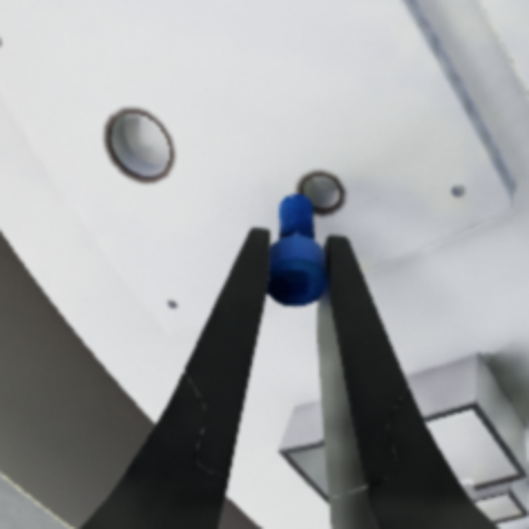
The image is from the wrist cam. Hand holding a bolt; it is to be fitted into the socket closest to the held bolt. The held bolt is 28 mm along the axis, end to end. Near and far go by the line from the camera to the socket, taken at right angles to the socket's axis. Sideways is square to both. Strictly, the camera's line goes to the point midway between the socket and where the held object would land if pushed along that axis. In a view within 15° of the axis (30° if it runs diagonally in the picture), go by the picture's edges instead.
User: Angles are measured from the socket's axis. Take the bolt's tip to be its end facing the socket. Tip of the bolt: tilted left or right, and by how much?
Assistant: Left by 15°
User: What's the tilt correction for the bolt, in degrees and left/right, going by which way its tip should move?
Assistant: 15° right
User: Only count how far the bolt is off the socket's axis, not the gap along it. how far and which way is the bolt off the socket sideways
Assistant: 3.6 mm left
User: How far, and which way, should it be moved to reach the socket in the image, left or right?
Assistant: 3.6 mm right
